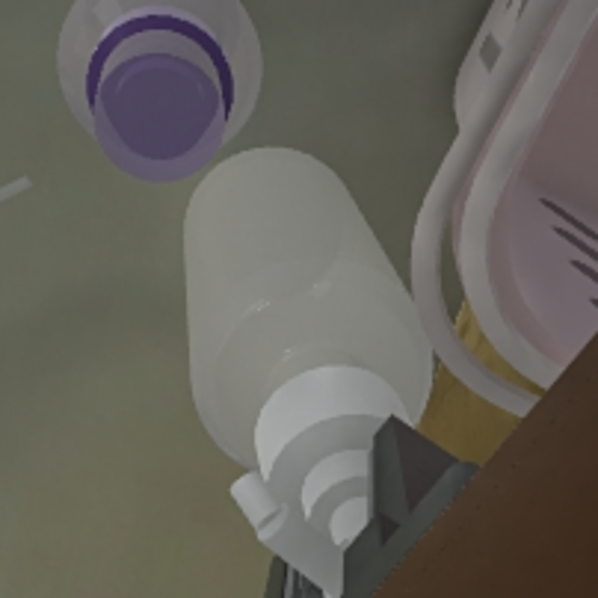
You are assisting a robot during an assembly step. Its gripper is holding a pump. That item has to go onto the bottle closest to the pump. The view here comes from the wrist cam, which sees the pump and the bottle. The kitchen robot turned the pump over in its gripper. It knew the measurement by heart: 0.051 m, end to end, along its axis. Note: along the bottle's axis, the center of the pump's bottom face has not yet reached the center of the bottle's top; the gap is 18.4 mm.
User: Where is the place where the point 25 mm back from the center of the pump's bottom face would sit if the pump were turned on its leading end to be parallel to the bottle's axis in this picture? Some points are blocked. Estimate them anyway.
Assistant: x=351, y=498
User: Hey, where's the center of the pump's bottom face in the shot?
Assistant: x=330, y=430
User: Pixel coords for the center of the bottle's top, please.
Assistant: x=321, y=398
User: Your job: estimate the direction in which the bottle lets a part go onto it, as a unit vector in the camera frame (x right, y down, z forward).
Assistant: [-0.18, -0.32, 0.93]
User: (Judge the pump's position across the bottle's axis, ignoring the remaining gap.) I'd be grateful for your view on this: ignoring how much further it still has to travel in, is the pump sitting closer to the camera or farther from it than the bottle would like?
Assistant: closer
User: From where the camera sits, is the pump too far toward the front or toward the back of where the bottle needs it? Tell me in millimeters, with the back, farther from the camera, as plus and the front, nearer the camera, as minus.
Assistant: -1.9 mm
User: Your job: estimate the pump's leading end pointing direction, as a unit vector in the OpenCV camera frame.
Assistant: [-0.20, -0.43, 0.88]
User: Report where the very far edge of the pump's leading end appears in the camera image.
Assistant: x=349, y=491
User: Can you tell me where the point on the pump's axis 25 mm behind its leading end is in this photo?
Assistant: x=356, y=516
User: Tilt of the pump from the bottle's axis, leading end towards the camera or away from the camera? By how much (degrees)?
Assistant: towards, 7°
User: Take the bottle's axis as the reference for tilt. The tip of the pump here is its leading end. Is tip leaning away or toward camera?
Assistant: toward
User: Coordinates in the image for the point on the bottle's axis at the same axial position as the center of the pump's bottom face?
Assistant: x=334, y=440
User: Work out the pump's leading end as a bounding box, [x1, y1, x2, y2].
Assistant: [254, 363, 405, 495]
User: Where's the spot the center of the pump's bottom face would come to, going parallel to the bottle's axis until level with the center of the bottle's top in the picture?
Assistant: x=318, y=389
